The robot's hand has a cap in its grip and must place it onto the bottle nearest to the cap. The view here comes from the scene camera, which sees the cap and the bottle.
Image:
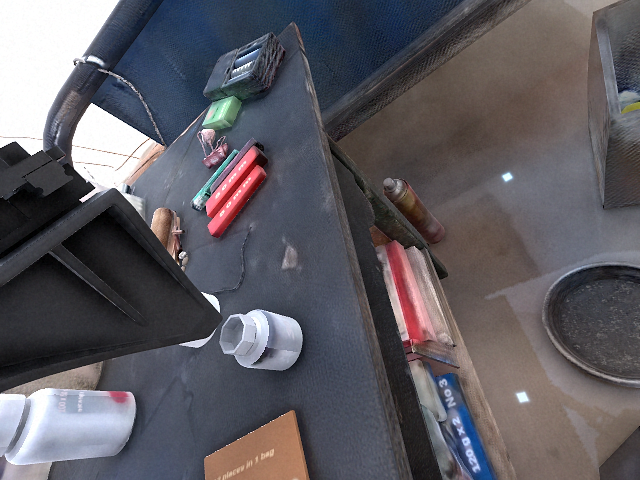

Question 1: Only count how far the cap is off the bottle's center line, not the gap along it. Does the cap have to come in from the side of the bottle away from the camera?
Yes
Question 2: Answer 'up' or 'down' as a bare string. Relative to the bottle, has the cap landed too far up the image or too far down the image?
up
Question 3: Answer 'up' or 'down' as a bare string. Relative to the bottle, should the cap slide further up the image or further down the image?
down
